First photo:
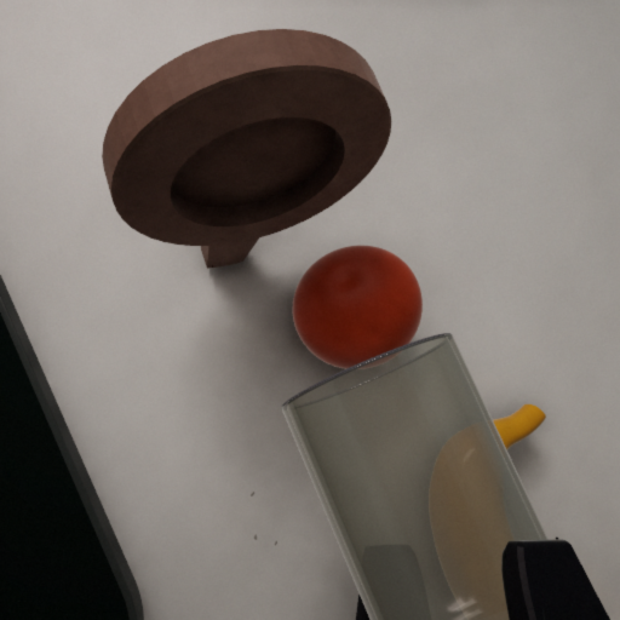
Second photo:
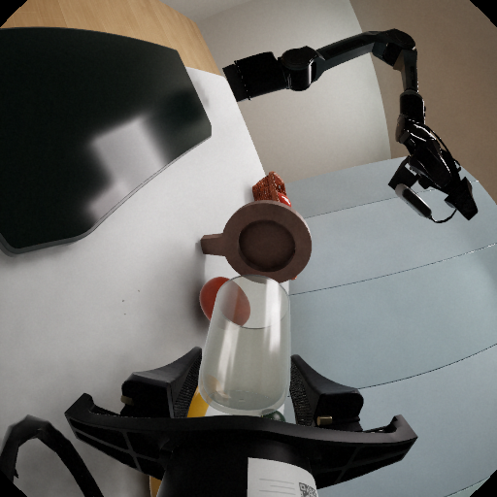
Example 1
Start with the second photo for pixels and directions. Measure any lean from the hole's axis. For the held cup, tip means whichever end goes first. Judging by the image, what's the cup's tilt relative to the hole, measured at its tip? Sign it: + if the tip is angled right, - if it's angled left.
-6.1°

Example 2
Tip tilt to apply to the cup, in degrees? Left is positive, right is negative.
-6.1°

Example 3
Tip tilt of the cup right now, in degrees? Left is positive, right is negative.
+6.1°

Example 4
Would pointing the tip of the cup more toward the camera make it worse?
No

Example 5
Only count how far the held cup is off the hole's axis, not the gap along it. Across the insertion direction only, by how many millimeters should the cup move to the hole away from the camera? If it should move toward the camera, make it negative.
-15.1 mm
